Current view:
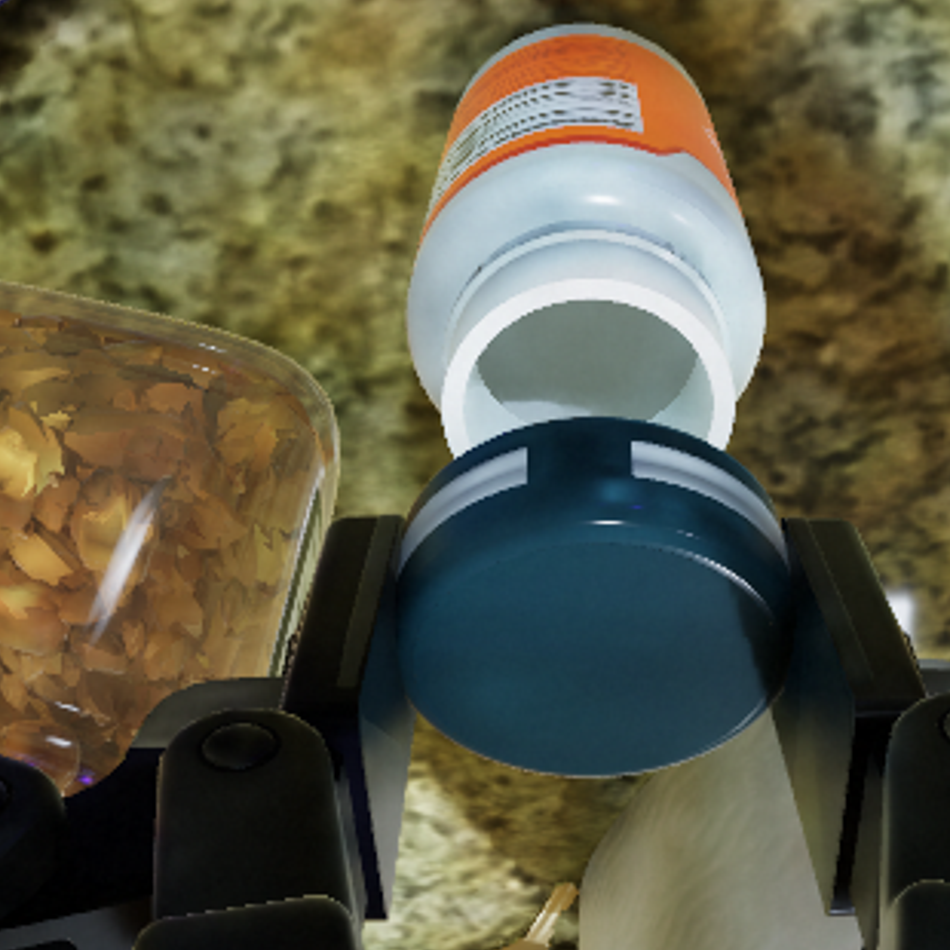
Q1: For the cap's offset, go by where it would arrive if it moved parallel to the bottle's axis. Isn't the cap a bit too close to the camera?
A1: Yes
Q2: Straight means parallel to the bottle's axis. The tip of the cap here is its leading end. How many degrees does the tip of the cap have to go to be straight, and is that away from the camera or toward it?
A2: 9°, away from the camera
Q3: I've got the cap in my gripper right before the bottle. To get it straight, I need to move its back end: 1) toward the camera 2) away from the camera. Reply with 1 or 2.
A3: 1
